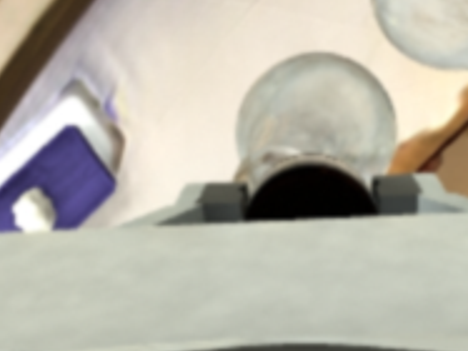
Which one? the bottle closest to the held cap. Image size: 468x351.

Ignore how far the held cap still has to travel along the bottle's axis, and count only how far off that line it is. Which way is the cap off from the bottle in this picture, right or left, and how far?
Right, 12.8 mm

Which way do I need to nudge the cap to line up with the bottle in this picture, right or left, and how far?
Left, 12.8 mm

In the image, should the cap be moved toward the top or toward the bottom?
Bottom

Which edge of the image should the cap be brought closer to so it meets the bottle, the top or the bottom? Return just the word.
bottom

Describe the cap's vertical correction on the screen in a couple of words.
Move it down
